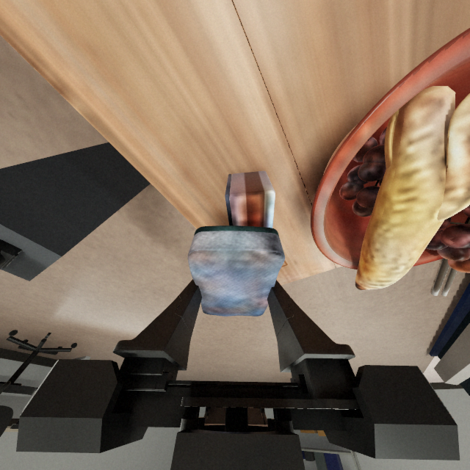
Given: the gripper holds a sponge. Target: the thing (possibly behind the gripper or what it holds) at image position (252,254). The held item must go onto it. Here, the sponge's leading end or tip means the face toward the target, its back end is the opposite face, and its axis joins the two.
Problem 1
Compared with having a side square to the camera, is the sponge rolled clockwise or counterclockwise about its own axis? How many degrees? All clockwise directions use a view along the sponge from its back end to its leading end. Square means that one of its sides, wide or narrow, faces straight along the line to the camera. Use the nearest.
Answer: Clockwise, 0.2 deg
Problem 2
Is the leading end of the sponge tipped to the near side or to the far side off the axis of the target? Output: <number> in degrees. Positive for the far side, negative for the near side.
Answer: -3.1
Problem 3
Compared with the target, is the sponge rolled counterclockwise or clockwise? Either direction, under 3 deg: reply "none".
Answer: Clockwise
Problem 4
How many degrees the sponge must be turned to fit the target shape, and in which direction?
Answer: 6.5° counterclockwise
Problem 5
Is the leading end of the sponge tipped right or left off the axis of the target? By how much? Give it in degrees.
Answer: Left, 0.2 deg
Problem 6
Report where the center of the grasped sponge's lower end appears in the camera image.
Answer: x=235, y=267
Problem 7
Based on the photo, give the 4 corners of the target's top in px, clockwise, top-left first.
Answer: x=224, y=195, x=276, y=190, x=268, y=289, x=238, y=290
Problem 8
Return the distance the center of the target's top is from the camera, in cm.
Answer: 16.4 cm
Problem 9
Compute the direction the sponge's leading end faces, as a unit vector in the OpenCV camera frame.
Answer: [0.01, -0.67, 0.74]
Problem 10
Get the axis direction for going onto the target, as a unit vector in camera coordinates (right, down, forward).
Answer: [0.02, -0.63, 0.78]
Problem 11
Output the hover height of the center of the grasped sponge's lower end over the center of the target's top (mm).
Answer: 14.6 mm
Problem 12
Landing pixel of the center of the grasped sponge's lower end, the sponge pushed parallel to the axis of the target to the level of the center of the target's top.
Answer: x=235, y=256
